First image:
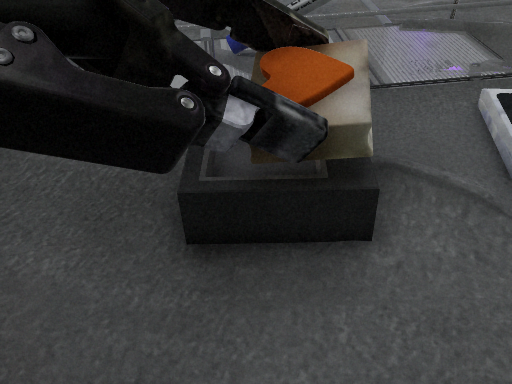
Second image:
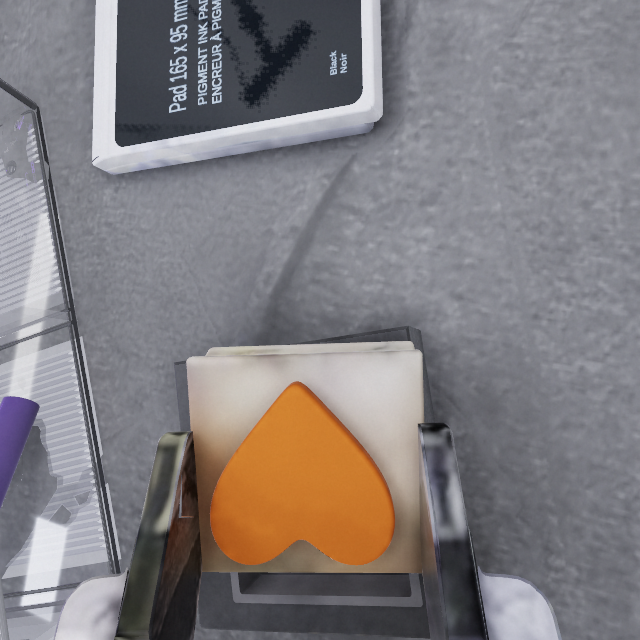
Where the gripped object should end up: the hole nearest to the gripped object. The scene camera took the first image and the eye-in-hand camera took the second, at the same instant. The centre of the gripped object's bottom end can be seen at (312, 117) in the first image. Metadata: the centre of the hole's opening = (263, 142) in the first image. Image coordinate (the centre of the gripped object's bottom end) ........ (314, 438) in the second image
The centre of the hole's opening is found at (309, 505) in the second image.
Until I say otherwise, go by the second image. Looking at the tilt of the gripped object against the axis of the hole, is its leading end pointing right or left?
left
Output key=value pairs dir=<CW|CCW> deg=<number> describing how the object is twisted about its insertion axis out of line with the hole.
dir=CW deg=7
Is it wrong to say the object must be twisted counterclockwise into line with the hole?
No
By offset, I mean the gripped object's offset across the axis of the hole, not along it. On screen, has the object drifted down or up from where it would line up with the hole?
Up
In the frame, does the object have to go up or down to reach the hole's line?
It has to go down in the frame.
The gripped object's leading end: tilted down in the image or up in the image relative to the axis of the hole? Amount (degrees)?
8° up
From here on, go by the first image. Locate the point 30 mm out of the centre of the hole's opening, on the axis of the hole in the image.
(261, 83)
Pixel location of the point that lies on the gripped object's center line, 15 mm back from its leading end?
(308, 89)
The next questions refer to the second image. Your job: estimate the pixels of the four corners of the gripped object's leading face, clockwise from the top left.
(211, 347), (412, 340), (417, 530), (222, 530)
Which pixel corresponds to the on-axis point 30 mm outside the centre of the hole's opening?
(266, 544)
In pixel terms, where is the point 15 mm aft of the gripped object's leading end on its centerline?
(308, 460)
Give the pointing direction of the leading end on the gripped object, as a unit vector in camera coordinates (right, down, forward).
[0.08, -0.07, 0.99]
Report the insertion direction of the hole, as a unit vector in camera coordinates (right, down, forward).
[0.32, 0.07, 0.95]
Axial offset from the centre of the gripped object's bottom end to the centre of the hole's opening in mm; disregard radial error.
19.4 mm
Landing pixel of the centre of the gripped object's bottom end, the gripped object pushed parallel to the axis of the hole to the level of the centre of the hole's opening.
(336, 427)
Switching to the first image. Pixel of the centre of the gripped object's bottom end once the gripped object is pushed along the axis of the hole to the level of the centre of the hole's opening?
(311, 155)
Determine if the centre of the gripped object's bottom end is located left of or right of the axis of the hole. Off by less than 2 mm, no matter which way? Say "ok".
right
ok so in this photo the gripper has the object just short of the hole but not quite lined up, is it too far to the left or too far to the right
too far to the right
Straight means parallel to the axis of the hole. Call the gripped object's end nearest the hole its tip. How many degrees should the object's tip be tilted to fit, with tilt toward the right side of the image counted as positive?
-10°
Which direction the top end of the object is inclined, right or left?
It is inclined to the left.
